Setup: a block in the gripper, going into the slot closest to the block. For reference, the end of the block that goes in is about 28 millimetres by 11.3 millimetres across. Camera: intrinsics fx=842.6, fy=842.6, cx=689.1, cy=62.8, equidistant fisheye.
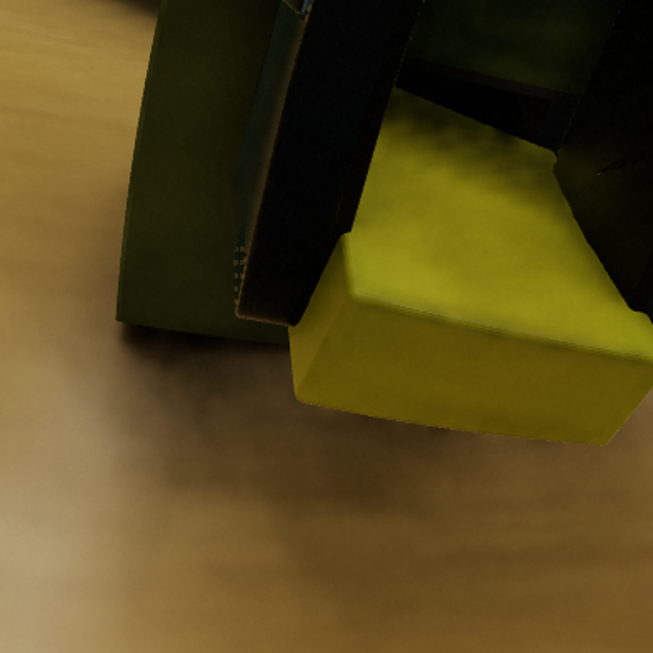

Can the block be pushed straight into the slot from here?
Not yet. Swing the block's tail end 4 deg further from the camera, pivoting on its leading end. Twist it 10 deg anticlockwise, as seen from its tail end. Then push it straight in.
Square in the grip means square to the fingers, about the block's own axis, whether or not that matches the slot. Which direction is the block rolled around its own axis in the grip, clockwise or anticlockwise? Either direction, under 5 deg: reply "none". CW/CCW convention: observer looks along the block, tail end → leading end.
Clockwise
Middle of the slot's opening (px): [414, 121]
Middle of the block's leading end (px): [421, 148]
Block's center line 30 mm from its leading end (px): [491, 362]
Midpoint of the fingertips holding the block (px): [440, 282]
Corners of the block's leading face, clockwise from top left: [324, 54], [555, 149], [505, 225], [277, 145]
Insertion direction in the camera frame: [-0.40, -0.52, 0.75]
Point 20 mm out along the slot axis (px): [449, 249]
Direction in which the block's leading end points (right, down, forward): [-0.42, -0.46, 0.78]
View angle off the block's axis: 35 deg
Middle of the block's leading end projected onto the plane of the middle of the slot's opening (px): [413, 118]
